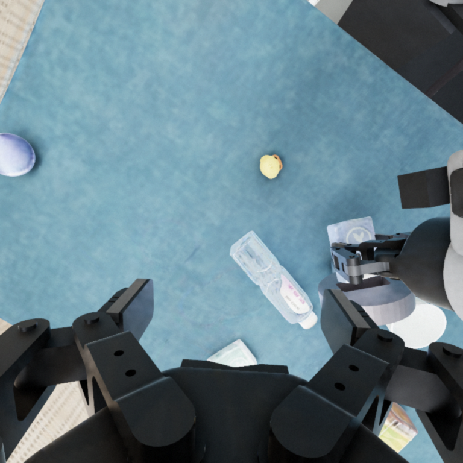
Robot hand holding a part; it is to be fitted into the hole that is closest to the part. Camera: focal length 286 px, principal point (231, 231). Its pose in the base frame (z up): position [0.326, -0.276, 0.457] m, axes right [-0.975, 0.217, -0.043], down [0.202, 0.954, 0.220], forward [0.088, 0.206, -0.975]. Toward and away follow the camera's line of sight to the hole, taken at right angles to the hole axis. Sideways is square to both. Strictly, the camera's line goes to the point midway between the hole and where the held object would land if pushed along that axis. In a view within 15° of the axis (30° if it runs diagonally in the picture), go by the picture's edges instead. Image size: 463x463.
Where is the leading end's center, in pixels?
(362, 278)

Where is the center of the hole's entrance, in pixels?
(362, 283)

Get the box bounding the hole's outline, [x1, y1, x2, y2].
[335, 276, 390, 291]

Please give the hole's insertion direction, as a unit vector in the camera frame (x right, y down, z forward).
[0.22, 0.95, 0.21]

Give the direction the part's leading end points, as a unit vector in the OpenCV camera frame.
[0.21, 0.98, -0.07]

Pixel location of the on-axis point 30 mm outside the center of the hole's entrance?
(359, 262)

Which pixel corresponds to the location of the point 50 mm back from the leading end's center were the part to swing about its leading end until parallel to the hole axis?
(357, 241)

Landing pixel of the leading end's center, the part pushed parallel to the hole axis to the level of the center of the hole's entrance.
(362, 284)

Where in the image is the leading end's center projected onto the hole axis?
(361, 278)

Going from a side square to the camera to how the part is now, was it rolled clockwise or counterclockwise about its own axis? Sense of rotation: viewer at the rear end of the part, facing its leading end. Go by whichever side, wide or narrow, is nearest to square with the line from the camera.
counterclockwise

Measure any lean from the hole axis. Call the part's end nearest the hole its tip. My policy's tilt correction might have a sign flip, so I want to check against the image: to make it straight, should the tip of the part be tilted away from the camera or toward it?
The tip should be tilted away from the camera.

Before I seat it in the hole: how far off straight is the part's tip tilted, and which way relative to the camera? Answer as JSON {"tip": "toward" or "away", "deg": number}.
{"tip": "toward", "deg": 15}

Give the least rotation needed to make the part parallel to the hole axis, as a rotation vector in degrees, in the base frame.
[-16, 0, -1]

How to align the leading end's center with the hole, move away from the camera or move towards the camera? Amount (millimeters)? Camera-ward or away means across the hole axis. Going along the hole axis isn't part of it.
Unclear from this view: probably between 5.0 mm towards and 8.0 mm away. I'd look again from closer, or from another side.

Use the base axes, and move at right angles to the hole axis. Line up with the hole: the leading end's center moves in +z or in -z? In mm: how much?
Unclear from this view: probably between 7.0 mm -z and 3.0 mm +z. A closer look or another angle would help.

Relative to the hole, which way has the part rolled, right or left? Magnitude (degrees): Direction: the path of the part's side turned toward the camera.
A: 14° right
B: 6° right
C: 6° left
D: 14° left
A

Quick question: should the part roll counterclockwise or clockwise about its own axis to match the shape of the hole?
clockwise

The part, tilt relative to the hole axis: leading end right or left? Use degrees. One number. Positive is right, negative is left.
6

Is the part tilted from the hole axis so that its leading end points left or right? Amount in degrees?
right, 6°
